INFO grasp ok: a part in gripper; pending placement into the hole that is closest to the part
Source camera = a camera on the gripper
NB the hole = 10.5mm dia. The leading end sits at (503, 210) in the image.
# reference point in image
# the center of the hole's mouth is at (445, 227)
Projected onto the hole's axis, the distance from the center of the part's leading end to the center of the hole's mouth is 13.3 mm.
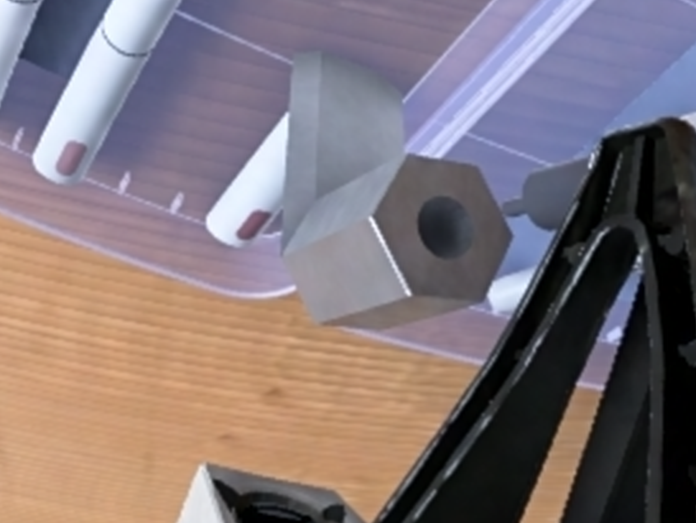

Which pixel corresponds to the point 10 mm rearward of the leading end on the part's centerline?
(548, 199)
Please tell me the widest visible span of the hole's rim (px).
66 px
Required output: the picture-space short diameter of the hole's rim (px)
54 px
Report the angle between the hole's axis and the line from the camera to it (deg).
34°
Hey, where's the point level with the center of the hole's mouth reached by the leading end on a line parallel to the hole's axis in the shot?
(457, 228)
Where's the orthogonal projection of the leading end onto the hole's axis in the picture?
(491, 208)
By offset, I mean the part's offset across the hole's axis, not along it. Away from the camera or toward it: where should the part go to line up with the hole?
Toward it
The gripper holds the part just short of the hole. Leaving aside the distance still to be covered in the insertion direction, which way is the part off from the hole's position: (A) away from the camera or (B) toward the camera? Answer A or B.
A
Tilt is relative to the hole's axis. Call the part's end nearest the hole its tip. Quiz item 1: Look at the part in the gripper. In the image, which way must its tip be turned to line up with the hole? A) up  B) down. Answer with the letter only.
B
